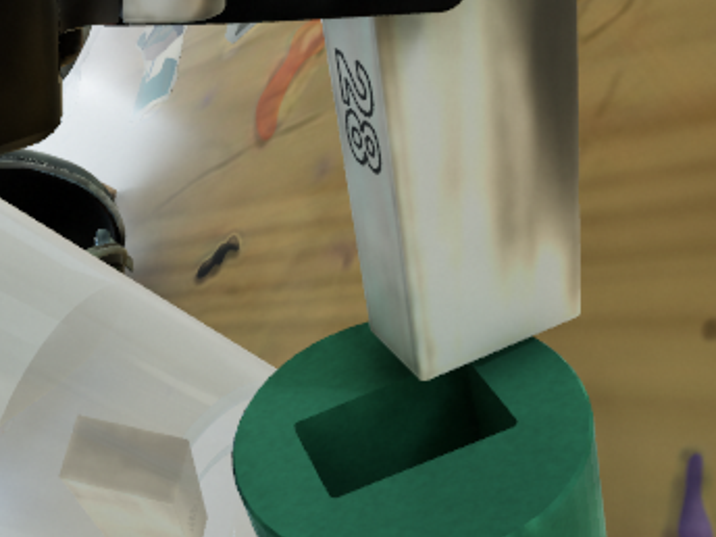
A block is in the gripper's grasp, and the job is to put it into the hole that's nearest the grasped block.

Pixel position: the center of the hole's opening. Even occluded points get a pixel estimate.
(400, 424)
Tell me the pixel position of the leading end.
(472, 324)
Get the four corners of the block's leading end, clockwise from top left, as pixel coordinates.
(368, 331), (517, 269), (583, 317), (422, 385)
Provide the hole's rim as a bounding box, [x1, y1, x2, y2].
[291, 354, 520, 500]
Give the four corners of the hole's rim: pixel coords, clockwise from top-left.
(291, 424), (463, 354), (520, 424), (331, 500)
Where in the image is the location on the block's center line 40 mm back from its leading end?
(449, 58)
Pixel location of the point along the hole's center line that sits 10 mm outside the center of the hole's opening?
(385, 369)
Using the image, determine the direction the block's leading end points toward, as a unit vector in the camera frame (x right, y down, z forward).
[0.26, 0.79, 0.55]
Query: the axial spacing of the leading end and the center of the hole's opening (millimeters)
1.3 mm
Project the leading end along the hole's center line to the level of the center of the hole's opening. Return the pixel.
(473, 331)
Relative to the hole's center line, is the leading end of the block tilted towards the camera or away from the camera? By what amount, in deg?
Towards, 2.1 degrees
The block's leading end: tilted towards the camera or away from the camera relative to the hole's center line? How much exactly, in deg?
Towards, 2.1 degrees
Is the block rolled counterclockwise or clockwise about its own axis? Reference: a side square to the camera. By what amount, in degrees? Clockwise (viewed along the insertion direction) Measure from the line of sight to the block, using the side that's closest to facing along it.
Counterclockwise, 30.0 degrees
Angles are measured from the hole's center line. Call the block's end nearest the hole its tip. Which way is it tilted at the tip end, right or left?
left
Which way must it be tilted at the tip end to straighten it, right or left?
right
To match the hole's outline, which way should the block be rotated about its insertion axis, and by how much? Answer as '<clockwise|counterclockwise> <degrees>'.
clockwise 6.5
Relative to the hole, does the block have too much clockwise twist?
No.
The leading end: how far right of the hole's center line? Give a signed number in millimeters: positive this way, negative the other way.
12.1
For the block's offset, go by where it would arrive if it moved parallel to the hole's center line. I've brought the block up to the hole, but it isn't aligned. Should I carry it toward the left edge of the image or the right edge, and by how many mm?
The left edge, 12.1 mm
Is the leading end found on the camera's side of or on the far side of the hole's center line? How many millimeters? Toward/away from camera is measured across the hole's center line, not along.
Far side, 15.6 mm
